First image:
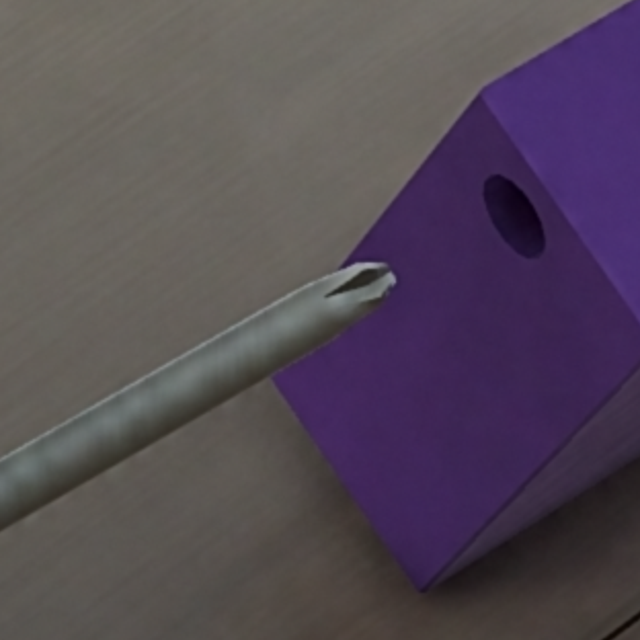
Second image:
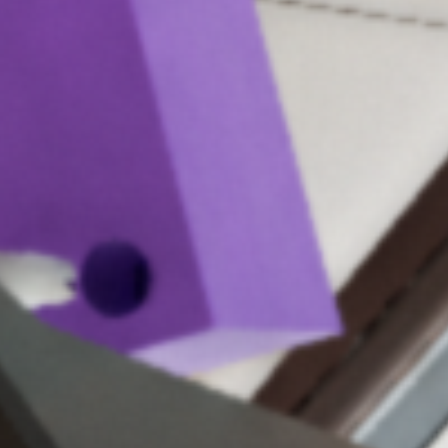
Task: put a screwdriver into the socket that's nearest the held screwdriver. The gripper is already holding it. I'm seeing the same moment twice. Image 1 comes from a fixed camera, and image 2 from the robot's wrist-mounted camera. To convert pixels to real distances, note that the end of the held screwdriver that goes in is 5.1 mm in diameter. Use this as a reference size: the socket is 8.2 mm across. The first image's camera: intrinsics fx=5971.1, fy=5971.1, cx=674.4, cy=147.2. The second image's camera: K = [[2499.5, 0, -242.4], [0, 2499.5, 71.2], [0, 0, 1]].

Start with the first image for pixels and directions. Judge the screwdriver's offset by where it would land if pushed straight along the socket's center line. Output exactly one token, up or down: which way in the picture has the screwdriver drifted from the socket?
up
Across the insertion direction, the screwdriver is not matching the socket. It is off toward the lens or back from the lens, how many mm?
Toward the lens, 1 mm.
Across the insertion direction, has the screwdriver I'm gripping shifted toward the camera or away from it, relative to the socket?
It has shifted toward the camera.
